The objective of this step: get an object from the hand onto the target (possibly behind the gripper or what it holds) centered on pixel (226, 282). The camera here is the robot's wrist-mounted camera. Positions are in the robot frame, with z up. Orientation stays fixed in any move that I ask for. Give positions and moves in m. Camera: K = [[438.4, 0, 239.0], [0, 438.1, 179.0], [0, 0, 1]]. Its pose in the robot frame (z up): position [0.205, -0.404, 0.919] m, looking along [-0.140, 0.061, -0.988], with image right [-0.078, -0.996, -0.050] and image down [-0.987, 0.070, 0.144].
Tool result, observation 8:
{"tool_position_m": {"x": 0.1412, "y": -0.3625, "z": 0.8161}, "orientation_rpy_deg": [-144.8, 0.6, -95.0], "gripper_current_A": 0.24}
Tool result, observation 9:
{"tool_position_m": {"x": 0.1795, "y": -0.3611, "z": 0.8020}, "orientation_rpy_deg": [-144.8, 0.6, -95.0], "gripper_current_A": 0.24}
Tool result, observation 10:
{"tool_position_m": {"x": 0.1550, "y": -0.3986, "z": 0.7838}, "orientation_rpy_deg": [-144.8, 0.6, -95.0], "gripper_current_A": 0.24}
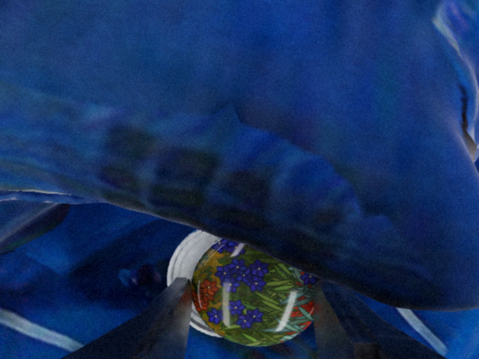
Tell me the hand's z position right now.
0.7838
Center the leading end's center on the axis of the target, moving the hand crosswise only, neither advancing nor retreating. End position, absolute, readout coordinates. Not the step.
{"x": 0.1558, "y": -0.3882, "z": 0.7838}
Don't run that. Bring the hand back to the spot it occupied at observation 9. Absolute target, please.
{"x": 0.1795, "y": -0.3611, "z": 0.8020}
